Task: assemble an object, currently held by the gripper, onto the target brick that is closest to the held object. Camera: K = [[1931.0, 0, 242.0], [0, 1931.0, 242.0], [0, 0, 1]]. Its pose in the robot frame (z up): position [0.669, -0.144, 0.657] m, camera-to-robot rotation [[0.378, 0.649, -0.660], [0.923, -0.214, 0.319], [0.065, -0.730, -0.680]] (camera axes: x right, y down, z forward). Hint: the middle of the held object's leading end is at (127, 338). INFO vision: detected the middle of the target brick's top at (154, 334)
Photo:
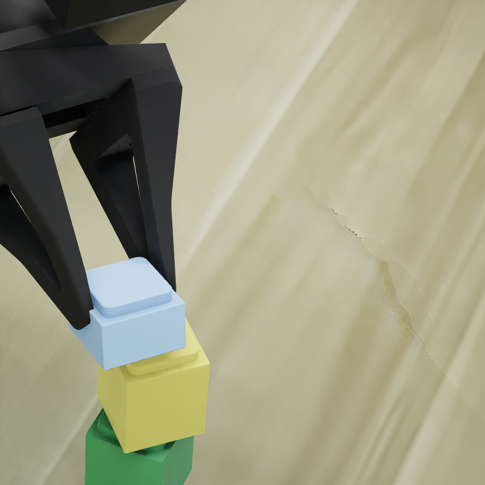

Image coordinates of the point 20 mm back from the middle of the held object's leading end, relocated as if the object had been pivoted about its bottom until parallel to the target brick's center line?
(128, 298)

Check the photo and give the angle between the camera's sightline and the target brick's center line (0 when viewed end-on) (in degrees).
44°

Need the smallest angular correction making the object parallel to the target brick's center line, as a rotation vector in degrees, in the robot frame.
[1, 13, 0]

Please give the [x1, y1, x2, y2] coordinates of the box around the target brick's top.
[107, 301, 202, 368]

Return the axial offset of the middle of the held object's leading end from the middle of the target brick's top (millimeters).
5.4 mm

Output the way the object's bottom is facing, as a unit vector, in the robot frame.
[0.22, -0.01, -0.98]

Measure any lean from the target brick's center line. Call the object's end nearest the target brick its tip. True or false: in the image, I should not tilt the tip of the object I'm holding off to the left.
False

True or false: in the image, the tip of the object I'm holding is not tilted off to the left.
True

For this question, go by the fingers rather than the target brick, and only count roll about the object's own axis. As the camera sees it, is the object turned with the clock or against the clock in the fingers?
with

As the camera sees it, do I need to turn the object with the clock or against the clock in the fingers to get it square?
against

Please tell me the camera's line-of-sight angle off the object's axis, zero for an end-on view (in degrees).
56°

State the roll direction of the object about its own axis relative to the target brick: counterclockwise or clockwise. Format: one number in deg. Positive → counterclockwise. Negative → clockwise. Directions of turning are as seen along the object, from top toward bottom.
4

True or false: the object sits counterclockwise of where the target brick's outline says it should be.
True.

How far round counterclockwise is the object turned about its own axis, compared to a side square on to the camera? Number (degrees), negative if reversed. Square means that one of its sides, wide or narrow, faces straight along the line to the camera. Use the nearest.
23

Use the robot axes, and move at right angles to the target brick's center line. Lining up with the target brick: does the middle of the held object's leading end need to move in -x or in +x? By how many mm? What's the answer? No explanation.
-x, 3.4 mm

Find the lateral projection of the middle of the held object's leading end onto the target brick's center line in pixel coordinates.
(154, 324)

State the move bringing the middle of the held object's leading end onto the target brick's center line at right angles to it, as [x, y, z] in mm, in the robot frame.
[-3.4, 11.8, 0.0]

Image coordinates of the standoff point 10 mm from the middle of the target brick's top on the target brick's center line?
(155, 314)

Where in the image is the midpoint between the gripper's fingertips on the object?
(127, 313)

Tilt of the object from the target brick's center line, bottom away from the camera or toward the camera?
toward

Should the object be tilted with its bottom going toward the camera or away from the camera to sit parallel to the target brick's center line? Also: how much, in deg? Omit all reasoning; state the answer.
away, 12°

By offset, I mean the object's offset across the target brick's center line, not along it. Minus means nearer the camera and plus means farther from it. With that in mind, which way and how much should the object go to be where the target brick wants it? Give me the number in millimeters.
+7.6 mm
